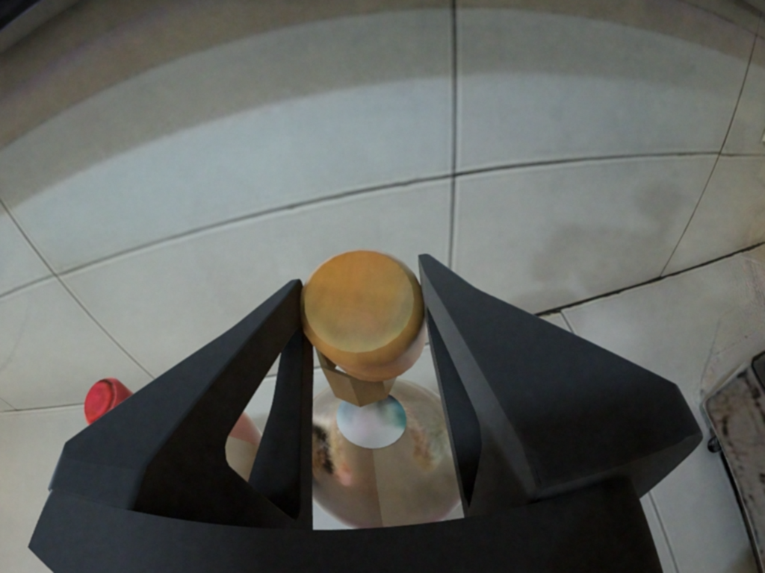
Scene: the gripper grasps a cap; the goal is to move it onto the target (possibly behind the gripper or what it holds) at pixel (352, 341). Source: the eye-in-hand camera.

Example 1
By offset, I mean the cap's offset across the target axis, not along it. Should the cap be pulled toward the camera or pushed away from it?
pushed
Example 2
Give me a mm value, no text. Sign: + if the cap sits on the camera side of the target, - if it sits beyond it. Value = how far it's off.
3
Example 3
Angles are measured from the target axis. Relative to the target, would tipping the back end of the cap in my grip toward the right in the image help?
Yes
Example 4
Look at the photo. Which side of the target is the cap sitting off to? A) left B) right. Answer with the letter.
B
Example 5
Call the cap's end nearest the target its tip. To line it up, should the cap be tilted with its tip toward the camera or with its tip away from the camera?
Tilt it 16° with its tip toward the camera.
